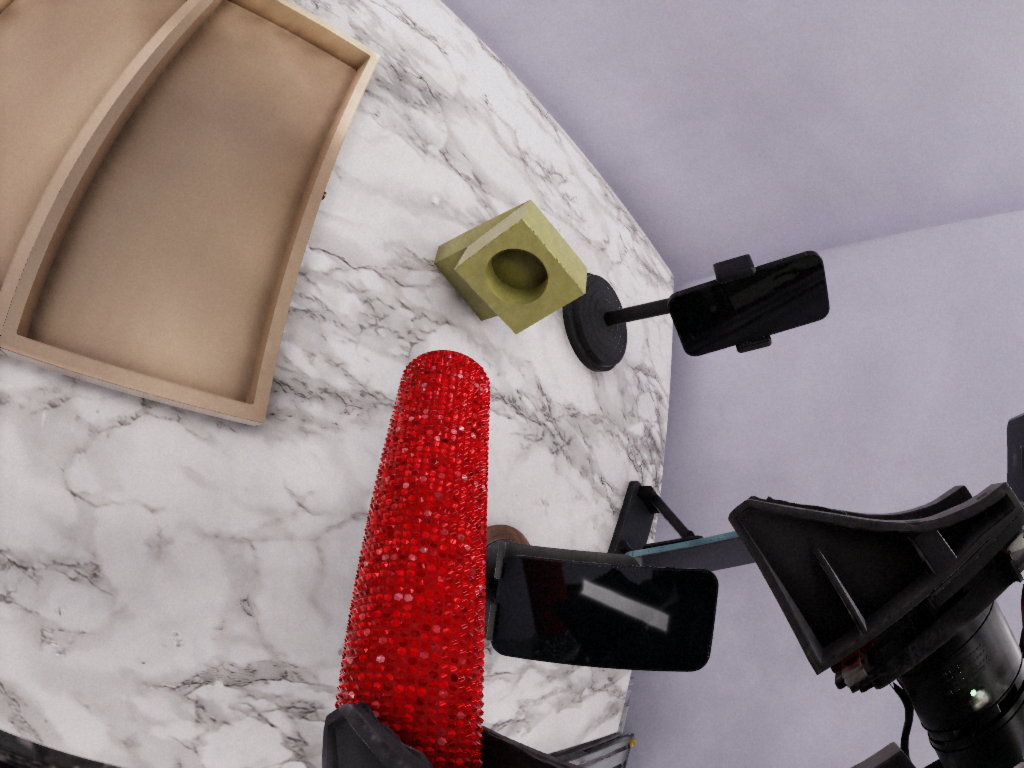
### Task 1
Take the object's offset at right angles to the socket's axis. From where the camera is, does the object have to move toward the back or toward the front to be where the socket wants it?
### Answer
back
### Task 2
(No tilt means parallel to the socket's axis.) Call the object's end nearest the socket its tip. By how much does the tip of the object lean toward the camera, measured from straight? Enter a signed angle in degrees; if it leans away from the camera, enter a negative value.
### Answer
-4°
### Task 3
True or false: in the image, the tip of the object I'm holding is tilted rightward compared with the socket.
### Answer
False
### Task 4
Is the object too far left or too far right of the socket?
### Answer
left
